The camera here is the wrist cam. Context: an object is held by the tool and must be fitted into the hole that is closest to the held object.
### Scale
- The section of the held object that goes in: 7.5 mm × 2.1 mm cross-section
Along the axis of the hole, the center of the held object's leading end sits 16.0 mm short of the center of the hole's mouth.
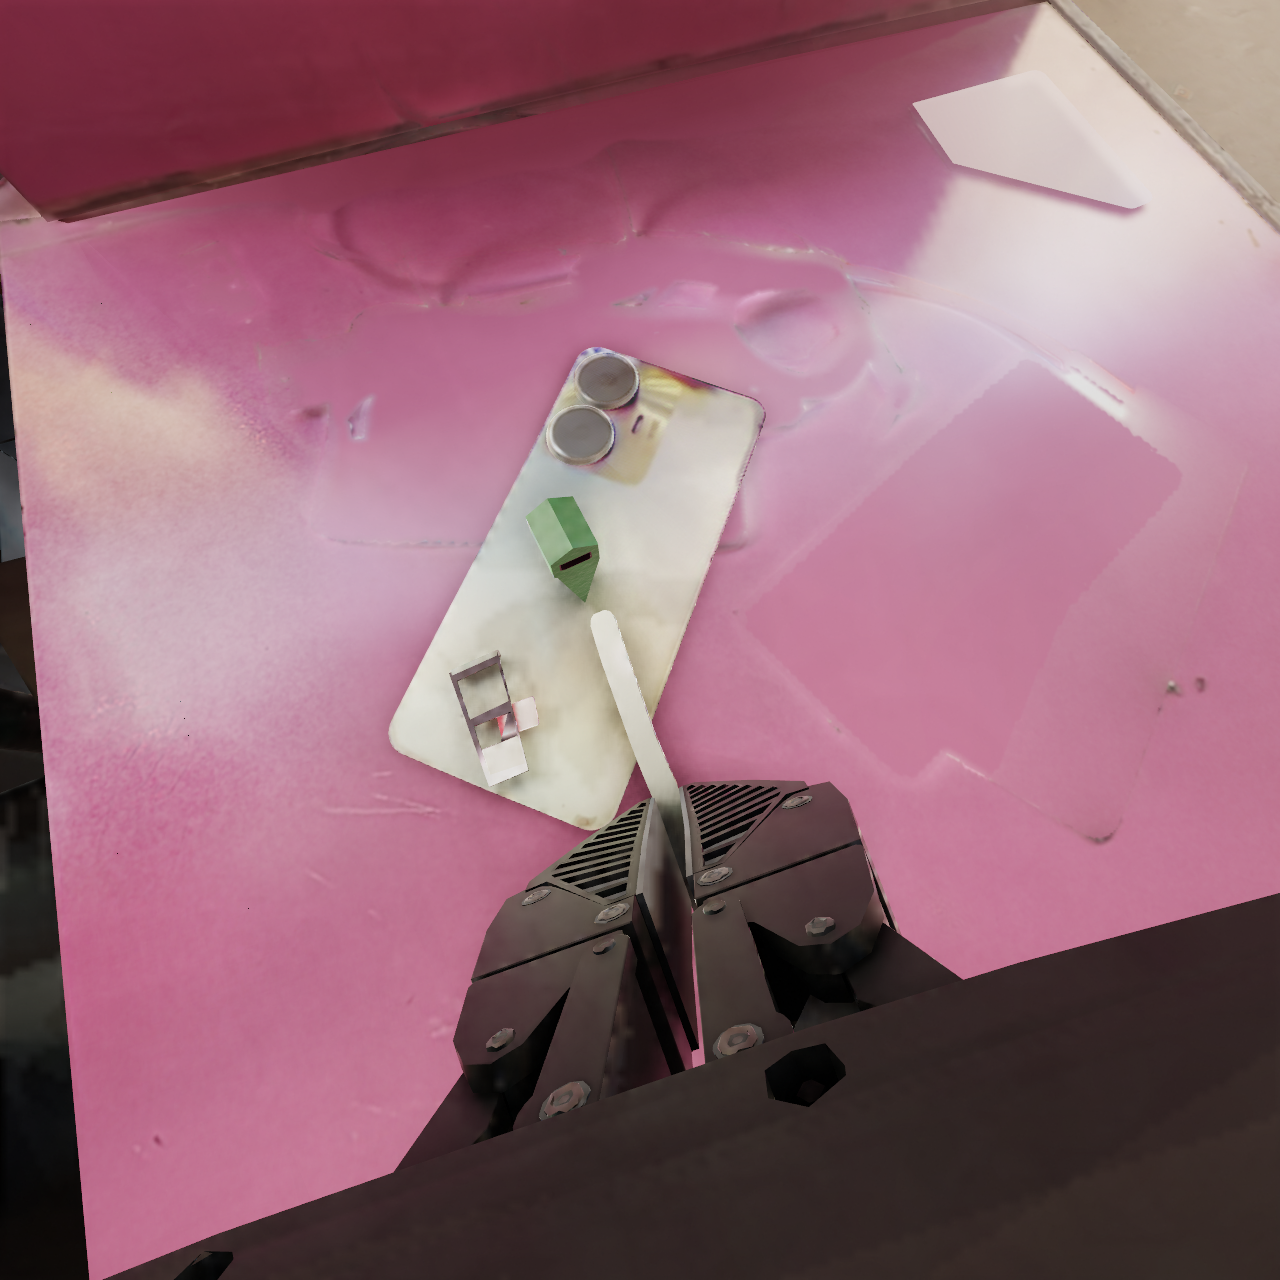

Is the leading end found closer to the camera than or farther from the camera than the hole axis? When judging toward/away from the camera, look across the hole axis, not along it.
farther
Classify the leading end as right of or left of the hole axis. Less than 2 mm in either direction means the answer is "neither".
neither
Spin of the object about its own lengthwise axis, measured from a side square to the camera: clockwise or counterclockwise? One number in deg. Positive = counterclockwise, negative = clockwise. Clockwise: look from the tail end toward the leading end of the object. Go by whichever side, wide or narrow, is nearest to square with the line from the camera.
11
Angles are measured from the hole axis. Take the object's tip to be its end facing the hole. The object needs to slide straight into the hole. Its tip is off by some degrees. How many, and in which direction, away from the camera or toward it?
5 degrees, toward the camera.
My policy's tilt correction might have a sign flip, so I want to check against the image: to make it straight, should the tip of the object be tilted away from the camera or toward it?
The tip should be tilted away from the camera.
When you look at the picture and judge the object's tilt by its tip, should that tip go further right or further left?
The tip should go further left.
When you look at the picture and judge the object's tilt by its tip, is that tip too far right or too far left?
The tip is too far right.
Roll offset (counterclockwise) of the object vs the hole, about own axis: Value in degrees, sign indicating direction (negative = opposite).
15
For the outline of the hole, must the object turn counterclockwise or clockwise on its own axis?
clockwise
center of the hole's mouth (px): (575, 561)
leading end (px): (599, 612)
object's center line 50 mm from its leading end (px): (662, 786)
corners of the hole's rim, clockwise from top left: (560, 565), (589, 552), (590, 558), (561, 571)
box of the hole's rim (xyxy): [560, 552, 590, 571]
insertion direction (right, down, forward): [-0.45, -0.85, 0.27]
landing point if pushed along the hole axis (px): (575, 565)
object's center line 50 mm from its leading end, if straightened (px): (684, 777)
